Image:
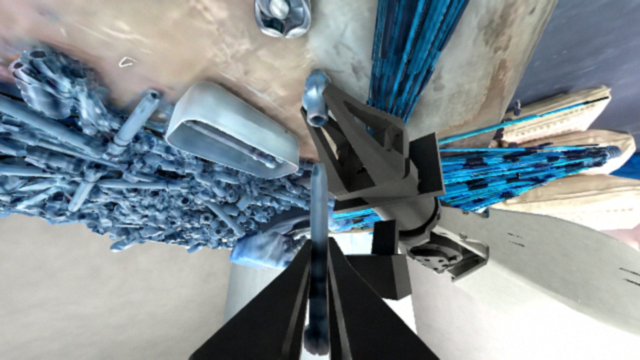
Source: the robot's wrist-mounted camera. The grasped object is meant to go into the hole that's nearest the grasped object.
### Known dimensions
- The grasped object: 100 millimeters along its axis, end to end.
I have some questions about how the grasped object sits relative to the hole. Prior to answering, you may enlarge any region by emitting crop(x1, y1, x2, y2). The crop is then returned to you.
crop(240, 70, 400, 230)
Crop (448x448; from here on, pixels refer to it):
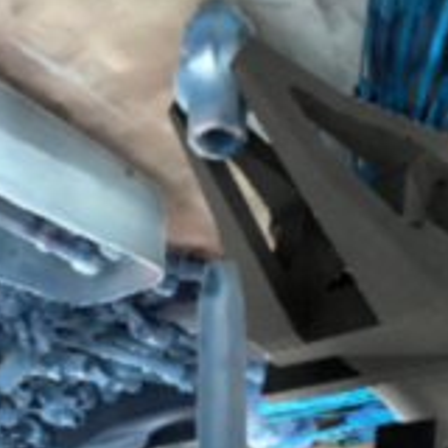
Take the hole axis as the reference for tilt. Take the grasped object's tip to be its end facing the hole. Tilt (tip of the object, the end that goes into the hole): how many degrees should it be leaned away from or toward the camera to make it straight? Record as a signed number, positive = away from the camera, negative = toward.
8°
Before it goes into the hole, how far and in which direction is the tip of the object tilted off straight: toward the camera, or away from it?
8° toward the camera
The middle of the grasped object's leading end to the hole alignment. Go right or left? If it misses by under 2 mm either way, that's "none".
none
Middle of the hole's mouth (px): (217, 142)
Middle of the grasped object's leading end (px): (220, 264)
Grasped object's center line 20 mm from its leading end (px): (221, 351)
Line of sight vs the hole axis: 52°
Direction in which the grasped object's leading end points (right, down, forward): [-0.01, -0.98, 0.22]
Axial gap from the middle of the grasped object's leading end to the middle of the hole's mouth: 34.3 mm
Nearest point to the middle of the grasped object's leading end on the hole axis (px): (219, 265)
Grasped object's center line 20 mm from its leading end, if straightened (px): (221, 348)
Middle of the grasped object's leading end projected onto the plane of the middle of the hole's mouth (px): (219, 141)
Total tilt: 8°
